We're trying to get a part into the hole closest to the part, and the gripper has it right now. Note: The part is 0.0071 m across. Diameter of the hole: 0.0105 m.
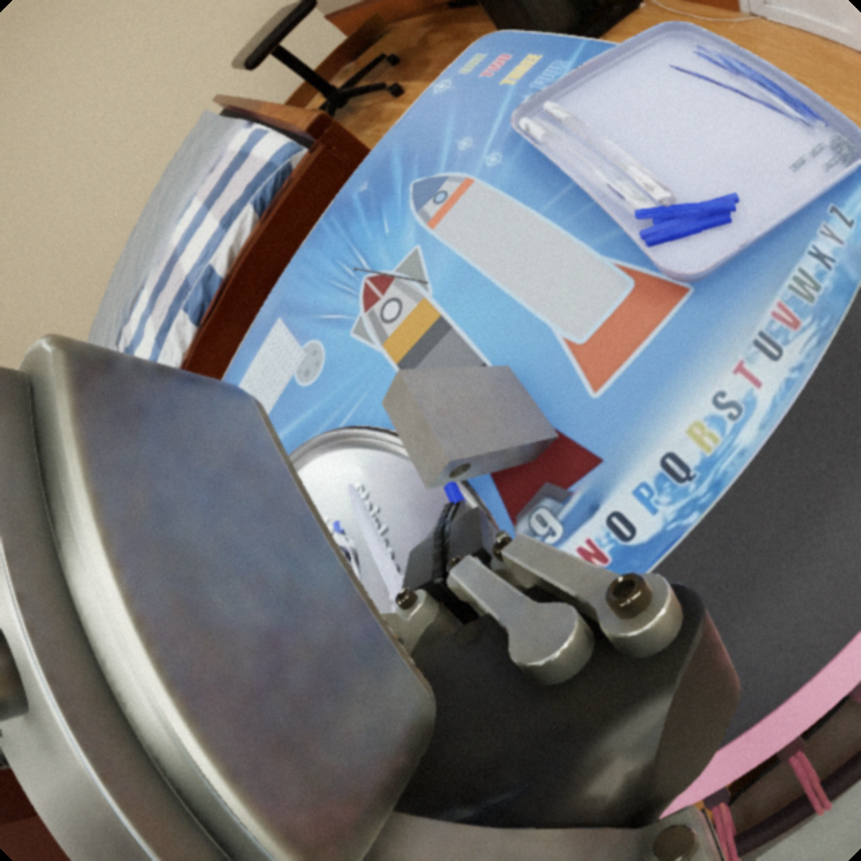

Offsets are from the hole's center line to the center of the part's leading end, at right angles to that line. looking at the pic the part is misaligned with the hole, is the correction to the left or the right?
to the right
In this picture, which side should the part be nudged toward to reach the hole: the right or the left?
It should be nudged toward the right.
